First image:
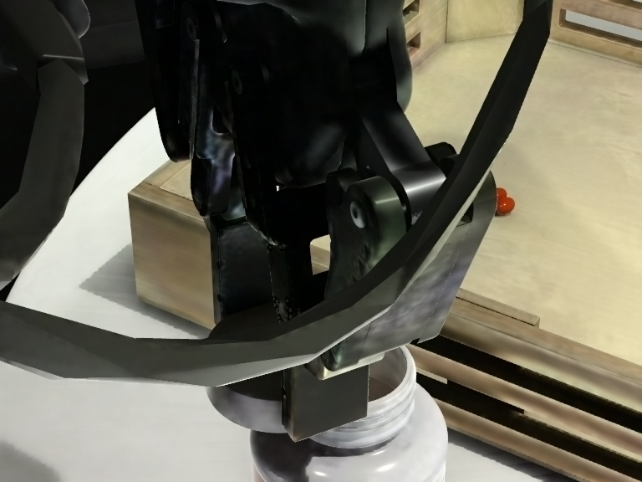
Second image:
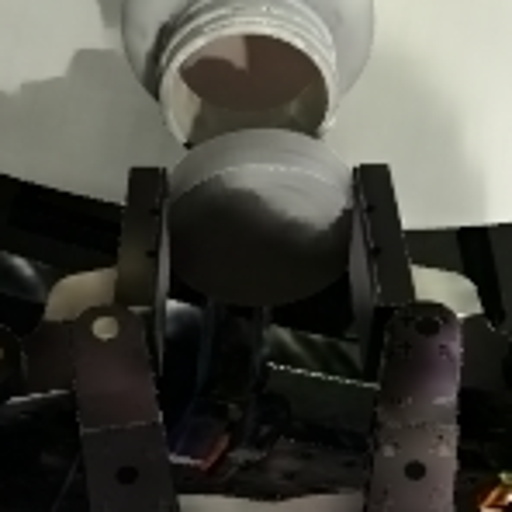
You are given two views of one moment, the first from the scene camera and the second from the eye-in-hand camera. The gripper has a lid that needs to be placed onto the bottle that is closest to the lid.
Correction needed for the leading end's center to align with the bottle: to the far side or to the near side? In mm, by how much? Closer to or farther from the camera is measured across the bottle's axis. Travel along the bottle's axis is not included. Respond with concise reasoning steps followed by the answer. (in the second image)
The second image: leading end at (260, 203), bottle at (248, 101)
The first image: leading end at (280, 380), bottle at (349, 364)
Let g be the gap along the axis, d the offset away from the second image's camera, and s the offset to the right in the second image
s ≈ 2.3 mm
In the second image it looks 20.9 mm out along the axis: 0.59 g + 0.81 d - 0.01 s = 20.9
In the first image it looks -4.5 mm out along the axis: 0.75 g - 0.32 d - 0.58 s = -4.5
Solving: g = 5.2 mm, d = 22.1 mm
=> Near side, 22.1 mm

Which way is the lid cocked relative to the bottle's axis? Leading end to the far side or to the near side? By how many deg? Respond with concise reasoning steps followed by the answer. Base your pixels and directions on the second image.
If it were straight, the lid would be seen about 43° from end-on
It's seen about 43° from end-on
Its tail end leans 43 - 43 = 0°
=> 0°

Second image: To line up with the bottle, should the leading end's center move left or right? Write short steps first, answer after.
Leading end at (260, 203), bottle at (248, 101)
Gap along the axis ≈ 5.3 mm
Pushed straight on, it lands at (259, 186)
Its miss has a component of 11.1 px right
Scale that way ≈ 4.95 px/mm
Offset = 11.1 / 4.95 = 2.2 mm
=> Left
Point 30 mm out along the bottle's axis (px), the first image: (350, 277)
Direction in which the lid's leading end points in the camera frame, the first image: [0.00, 0.80, 0.60]
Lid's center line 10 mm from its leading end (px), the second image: (260, 237)
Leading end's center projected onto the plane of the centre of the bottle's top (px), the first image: (281, 394)

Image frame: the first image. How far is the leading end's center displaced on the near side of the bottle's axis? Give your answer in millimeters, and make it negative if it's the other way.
12.1
